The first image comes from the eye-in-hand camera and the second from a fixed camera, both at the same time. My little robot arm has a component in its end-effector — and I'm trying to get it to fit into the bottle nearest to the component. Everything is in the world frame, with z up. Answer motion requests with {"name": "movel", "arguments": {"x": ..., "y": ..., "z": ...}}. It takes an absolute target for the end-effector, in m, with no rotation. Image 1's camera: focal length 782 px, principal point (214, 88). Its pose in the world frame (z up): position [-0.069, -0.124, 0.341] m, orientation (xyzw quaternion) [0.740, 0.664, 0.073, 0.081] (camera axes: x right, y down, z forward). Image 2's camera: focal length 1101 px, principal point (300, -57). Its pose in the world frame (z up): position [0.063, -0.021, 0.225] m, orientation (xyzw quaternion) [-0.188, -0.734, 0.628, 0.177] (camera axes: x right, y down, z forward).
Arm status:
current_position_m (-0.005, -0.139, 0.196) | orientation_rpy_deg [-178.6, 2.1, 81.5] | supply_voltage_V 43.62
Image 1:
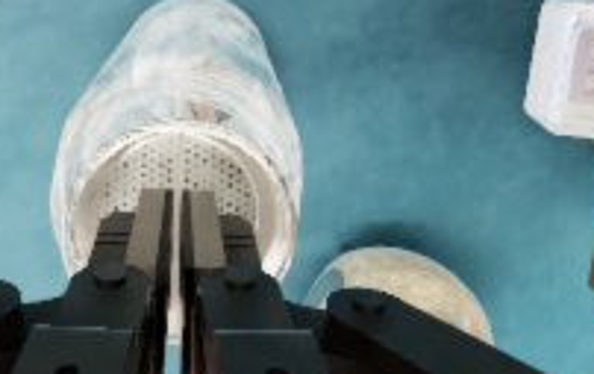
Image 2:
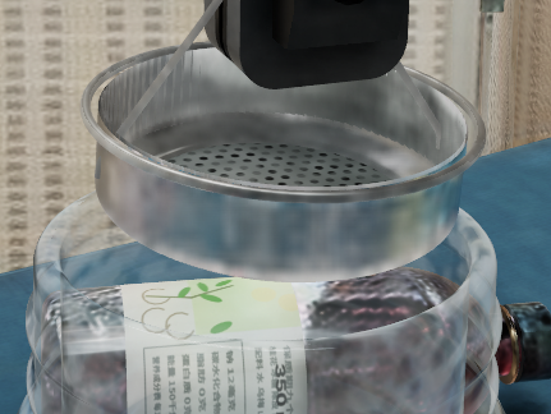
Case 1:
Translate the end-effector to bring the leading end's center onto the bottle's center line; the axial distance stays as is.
{"name": "movel", "arguments": {"x": -0.004, "y": -0.140, "z": 0.196}}

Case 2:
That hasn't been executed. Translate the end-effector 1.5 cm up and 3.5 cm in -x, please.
{"name": "movel", "arguments": {"x": -0.040, "y": -0.139, "z": 0.211}}
